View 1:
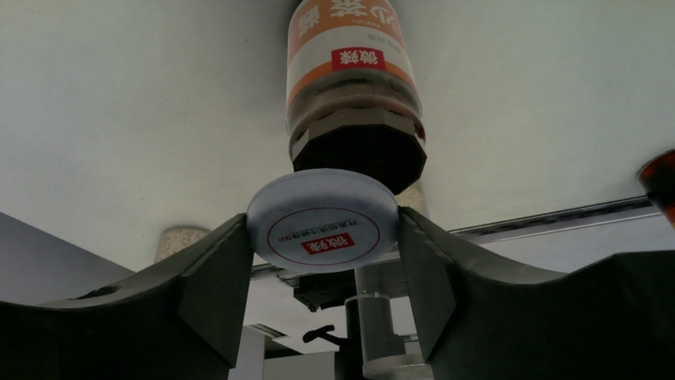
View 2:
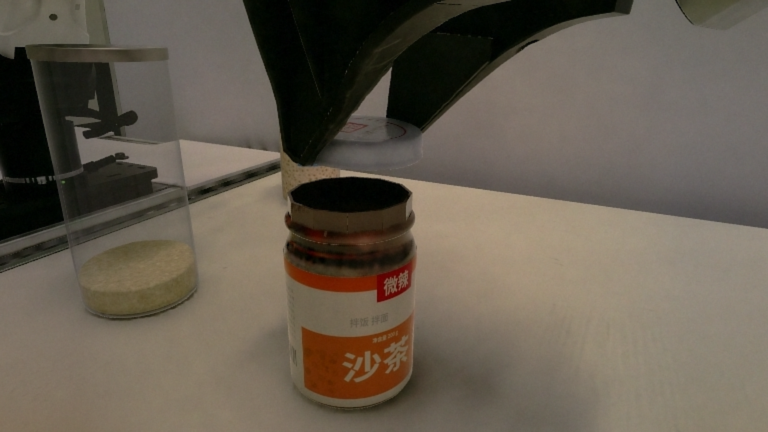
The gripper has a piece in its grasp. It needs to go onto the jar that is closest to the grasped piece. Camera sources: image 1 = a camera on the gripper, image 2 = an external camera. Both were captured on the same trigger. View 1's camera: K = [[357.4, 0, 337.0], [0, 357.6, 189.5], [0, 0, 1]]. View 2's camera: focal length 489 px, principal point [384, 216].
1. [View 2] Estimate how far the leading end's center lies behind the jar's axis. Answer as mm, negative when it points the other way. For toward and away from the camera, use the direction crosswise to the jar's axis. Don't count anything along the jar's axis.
19.7

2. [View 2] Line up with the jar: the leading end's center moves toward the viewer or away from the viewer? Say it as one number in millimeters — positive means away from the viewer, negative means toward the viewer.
-19.7

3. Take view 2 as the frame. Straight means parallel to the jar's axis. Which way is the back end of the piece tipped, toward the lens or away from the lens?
Toward the lens

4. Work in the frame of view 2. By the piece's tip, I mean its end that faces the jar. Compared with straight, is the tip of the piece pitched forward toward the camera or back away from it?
The tip is pitched back away from the camera.

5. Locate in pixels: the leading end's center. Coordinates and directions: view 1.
[323, 217]

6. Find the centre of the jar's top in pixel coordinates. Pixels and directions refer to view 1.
[359, 170]

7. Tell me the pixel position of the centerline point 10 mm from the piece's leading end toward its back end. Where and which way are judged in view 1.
[323, 238]

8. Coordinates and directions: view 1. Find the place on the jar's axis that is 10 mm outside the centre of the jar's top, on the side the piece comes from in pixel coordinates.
[361, 190]

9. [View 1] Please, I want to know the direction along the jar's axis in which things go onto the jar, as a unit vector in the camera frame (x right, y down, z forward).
[-0.06, -0.83, 0.56]

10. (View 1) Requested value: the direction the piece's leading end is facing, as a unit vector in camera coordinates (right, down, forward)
[-0.05, -0.79, 0.62]

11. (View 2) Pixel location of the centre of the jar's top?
[350, 192]

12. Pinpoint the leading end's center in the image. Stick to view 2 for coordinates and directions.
[356, 150]

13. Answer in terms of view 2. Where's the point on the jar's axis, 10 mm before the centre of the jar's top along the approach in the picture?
[349, 170]

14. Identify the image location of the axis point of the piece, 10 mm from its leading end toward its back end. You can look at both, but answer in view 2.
[357, 129]

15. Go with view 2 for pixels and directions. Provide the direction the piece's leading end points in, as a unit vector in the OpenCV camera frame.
[-0.07, 0.92, 0.38]

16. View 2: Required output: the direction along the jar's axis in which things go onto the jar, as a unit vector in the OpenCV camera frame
[-0.01, 0.94, 0.34]

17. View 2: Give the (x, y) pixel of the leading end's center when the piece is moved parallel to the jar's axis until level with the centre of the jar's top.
[357, 180]

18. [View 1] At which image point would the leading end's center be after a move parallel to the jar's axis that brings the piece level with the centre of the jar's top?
[322, 188]
